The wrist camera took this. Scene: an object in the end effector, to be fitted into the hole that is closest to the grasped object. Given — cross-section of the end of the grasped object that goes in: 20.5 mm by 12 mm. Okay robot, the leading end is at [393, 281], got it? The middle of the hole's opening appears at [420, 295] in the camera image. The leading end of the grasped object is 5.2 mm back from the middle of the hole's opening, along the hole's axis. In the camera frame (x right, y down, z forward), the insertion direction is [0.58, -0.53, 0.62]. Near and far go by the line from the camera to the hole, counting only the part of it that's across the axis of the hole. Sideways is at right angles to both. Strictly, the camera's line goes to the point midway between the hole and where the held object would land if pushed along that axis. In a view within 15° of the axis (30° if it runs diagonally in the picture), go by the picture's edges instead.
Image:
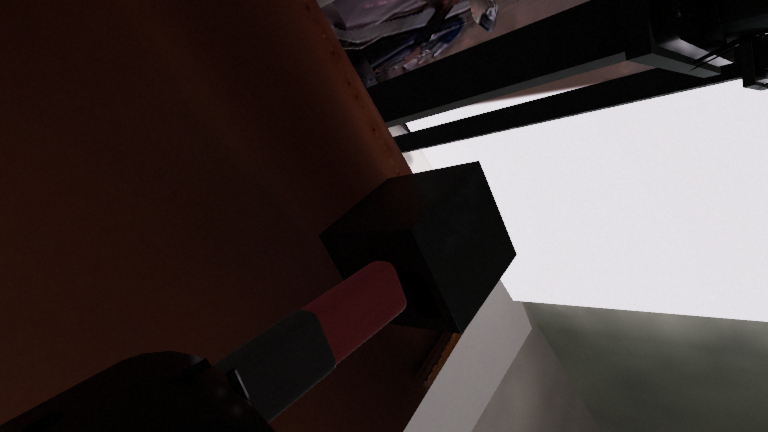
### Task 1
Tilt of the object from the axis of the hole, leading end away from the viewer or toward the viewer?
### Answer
away
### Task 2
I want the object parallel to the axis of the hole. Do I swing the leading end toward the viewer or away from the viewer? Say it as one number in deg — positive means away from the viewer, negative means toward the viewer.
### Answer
-2
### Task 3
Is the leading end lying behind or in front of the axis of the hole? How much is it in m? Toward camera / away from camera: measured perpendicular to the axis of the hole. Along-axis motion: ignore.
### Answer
in front, 0.0031 m
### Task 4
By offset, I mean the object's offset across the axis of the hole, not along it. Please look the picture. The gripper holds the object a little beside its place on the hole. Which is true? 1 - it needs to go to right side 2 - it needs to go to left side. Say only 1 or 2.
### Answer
1
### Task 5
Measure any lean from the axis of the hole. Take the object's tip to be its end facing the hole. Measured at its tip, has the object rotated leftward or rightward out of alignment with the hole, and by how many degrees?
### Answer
Rightward, 8°
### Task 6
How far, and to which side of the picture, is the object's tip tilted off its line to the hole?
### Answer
8° to the right
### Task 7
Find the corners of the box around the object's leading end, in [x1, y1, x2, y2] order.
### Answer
[378, 259, 408, 303]
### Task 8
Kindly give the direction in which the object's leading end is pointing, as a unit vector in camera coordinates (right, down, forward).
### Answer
[0.67, -0.41, 0.62]
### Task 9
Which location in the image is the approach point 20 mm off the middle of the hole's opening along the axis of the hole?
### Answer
[389, 332]
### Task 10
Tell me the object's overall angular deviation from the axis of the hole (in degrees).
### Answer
8°
